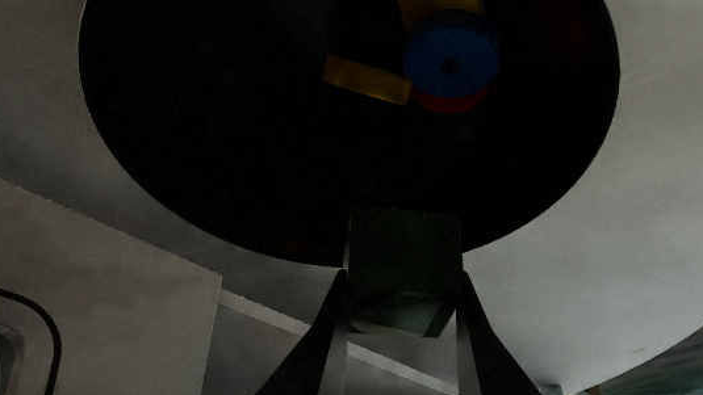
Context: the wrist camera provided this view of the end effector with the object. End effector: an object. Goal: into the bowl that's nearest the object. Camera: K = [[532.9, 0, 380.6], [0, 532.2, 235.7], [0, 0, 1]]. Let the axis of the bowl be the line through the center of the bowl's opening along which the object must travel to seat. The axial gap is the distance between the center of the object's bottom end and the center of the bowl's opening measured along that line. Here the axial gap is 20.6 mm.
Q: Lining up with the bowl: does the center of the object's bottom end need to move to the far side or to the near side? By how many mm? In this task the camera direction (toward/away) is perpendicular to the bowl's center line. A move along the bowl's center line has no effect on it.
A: 28.6 mm to the near side

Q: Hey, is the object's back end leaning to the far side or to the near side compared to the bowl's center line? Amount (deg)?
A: 1 degree to the far side

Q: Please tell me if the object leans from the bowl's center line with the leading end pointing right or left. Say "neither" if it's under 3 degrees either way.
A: neither

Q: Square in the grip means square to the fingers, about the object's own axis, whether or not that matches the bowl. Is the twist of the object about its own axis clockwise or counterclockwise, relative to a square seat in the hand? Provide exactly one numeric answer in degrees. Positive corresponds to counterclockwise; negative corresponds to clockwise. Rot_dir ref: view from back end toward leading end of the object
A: -10

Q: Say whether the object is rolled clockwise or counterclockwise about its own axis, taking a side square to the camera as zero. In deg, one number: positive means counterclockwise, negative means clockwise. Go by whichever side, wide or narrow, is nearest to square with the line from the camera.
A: -9
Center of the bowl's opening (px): (353, 142)
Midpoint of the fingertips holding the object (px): (405, 283)
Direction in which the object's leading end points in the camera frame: [0.01, -0.84, 0.54]
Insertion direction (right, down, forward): [0.00, -0.83, 0.56]
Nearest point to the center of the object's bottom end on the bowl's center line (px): (351, 189)
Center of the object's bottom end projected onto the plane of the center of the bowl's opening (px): (396, 194)
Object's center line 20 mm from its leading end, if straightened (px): (398, 287)
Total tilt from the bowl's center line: 1 degree
